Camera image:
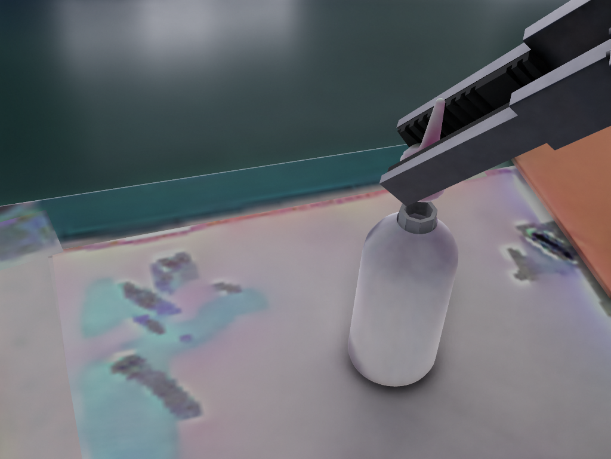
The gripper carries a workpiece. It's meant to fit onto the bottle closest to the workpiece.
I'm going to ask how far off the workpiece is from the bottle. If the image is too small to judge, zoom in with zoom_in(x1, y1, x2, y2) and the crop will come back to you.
zoom_in(330, 40, 510, 220)
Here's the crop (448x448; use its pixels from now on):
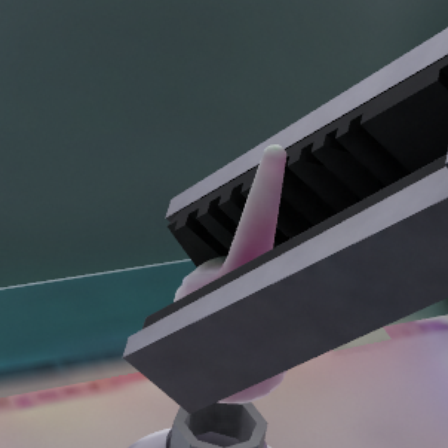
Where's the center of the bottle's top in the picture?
(220, 422)
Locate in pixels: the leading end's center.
(224, 361)
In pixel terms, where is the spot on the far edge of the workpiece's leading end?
(231, 321)
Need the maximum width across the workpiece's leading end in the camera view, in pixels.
127 px
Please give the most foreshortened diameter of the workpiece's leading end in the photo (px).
83 px
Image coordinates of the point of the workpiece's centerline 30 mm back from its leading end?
(266, 183)
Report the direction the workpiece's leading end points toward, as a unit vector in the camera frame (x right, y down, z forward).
[-0.09, 0.70, 0.71]
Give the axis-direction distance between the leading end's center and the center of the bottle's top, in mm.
10.1 mm
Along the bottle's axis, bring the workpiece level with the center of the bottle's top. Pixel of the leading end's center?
(215, 418)
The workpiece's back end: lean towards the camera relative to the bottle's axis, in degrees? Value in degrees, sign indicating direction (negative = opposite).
1
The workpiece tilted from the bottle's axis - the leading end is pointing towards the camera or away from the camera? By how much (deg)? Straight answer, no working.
Away, 1°
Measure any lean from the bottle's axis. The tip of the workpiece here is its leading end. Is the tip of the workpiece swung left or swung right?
It's swung left.
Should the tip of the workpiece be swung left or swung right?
It should be swung right.
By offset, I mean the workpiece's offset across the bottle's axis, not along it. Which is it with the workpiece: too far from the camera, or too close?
Too far from the camera, 0.8 mm.
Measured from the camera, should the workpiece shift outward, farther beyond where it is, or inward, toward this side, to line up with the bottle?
Inward
